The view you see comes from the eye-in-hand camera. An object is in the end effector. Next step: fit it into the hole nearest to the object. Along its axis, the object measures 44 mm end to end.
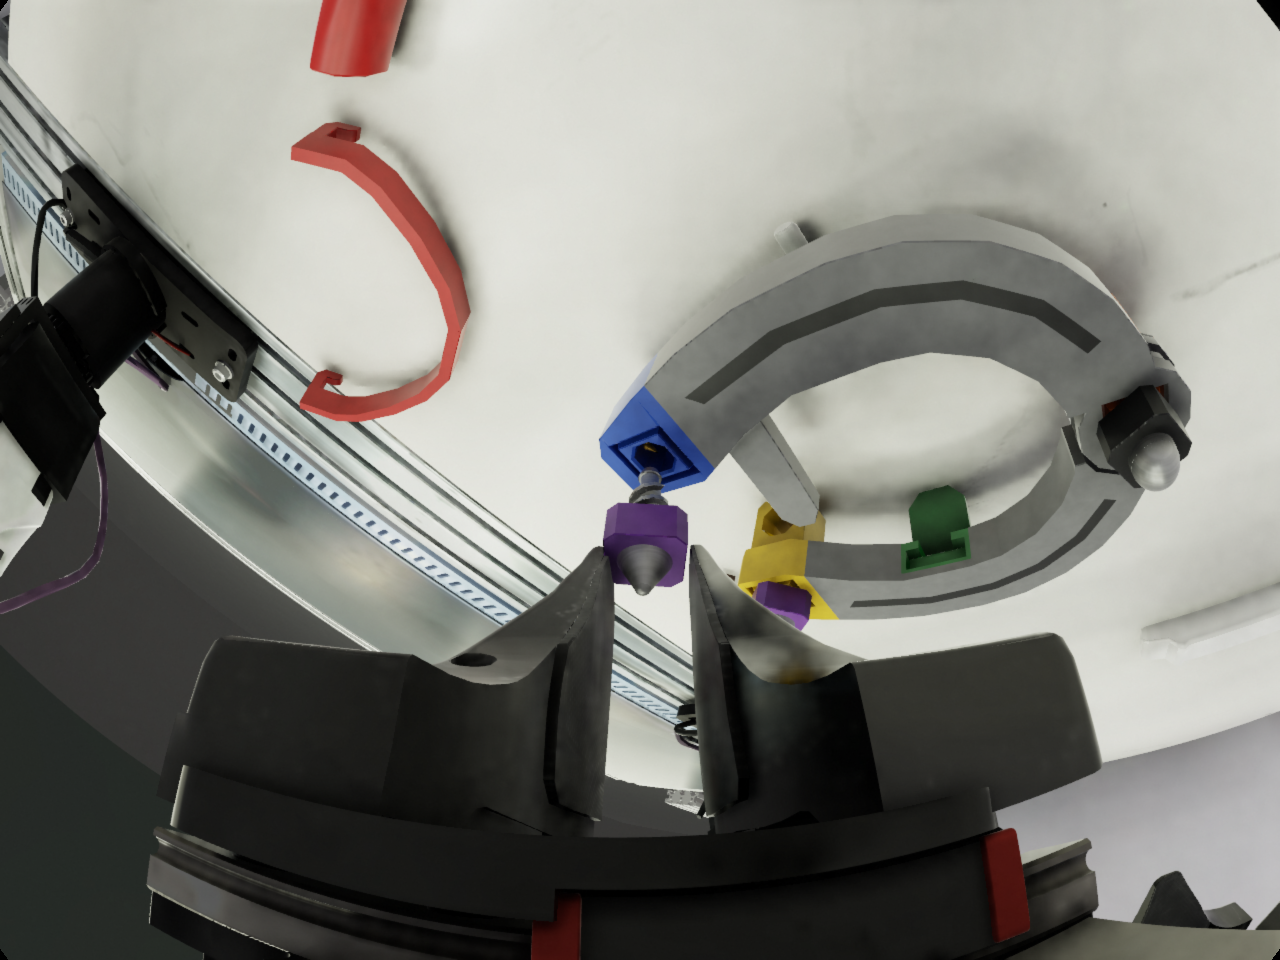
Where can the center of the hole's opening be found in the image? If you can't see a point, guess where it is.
(653, 459)
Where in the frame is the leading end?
(650, 472)
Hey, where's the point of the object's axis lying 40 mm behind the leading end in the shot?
(643, 580)
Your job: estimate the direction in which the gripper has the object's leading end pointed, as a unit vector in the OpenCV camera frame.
[0.06, -0.68, 0.73]
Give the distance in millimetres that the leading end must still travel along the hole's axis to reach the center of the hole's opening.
2.0 mm
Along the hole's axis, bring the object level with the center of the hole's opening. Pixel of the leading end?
(652, 467)
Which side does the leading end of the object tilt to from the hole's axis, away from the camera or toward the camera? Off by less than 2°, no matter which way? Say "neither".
Away
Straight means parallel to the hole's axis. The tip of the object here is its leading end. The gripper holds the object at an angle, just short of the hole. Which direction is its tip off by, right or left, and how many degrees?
Left, 11 degrees
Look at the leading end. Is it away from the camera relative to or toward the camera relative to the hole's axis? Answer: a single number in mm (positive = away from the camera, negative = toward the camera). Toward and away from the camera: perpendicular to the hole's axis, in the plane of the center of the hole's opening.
3.9
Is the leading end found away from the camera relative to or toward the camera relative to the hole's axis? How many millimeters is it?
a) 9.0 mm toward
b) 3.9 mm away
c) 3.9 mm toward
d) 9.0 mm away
b
